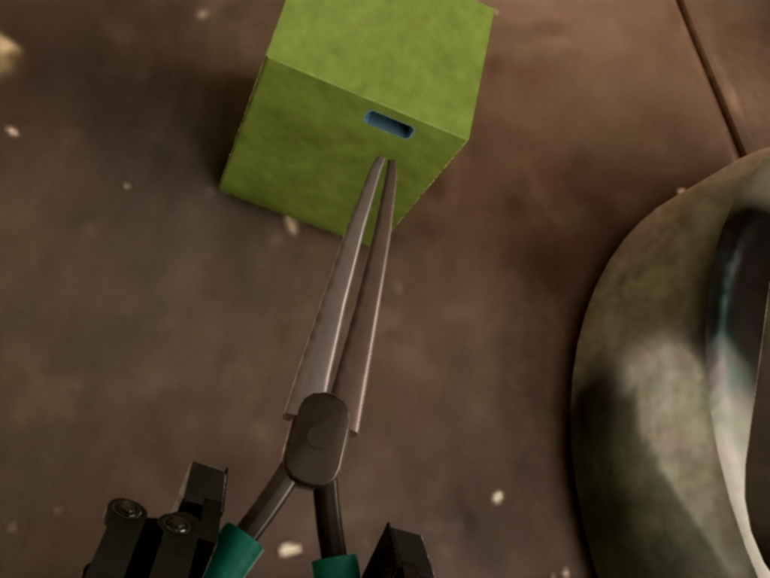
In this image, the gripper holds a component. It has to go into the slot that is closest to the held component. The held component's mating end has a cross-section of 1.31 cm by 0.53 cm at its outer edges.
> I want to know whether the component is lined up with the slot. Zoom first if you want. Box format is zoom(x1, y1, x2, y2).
zoom(280, 90, 510, 320)
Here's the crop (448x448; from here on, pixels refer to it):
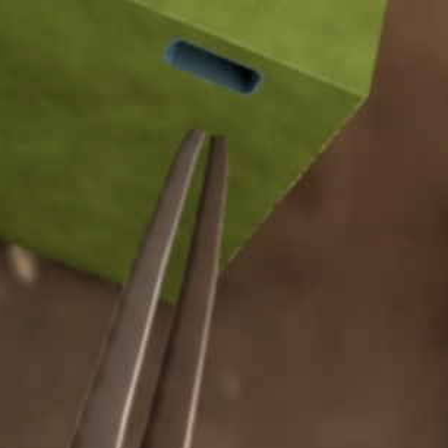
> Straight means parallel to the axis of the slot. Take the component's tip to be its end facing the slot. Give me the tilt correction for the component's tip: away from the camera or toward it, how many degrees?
Away from the camera, 1.5°
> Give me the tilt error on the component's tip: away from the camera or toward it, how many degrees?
Toward the camera, 1.5°
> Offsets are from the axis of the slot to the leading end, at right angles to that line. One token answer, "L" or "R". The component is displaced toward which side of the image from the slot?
R
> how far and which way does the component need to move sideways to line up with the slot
1.7 mm left
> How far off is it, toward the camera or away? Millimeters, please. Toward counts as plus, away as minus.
-7.8 mm
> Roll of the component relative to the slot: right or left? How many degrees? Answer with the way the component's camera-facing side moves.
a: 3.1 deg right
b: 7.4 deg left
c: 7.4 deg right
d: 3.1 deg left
b
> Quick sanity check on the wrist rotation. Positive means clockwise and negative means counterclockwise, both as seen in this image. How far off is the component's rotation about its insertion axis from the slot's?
-7.4°
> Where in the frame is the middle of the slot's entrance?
[212, 67]
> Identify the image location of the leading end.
[208, 134]
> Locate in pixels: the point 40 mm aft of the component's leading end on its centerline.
[150, 369]
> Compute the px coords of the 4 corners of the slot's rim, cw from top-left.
[176, 37], [264, 74], [248, 96], [162, 61]
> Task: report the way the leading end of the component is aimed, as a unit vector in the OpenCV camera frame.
[0.20, -0.89, 0.42]
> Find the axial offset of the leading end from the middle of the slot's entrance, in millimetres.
6.3 mm
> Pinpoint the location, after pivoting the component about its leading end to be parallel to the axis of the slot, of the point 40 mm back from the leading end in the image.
[150, 366]
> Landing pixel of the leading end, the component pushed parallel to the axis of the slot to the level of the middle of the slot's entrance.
[216, 101]
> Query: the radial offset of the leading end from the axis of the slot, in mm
8.0 mm
